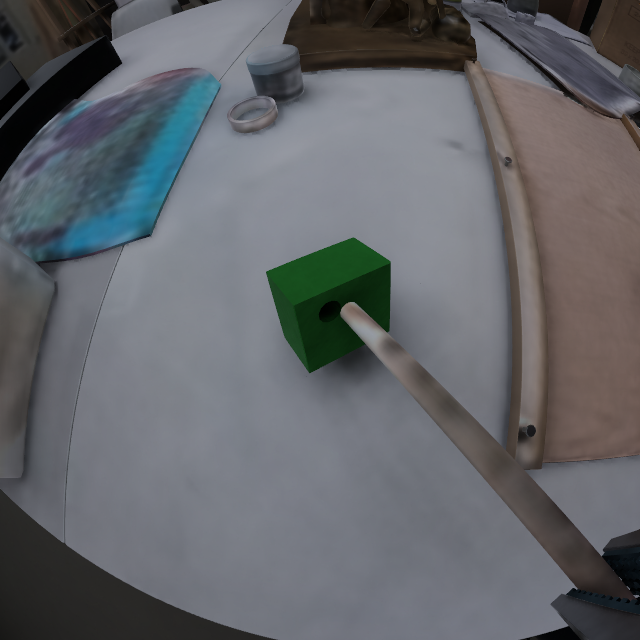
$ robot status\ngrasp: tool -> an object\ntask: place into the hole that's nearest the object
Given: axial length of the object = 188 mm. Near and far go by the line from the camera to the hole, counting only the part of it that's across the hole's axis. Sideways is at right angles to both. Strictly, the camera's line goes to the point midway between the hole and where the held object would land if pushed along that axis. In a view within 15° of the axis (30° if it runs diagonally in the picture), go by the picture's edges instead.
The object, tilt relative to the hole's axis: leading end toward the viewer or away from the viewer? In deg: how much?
1° toward
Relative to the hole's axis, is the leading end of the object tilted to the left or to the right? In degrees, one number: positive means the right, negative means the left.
1
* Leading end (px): (348, 310)
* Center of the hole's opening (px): (330, 311)
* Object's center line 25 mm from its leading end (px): (384, 346)
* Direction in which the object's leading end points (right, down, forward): [-0.48, -0.56, 0.67]
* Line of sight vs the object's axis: 50°
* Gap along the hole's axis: 5.8 mm
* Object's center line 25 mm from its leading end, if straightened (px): (384, 345)
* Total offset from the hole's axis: 6.3 mm
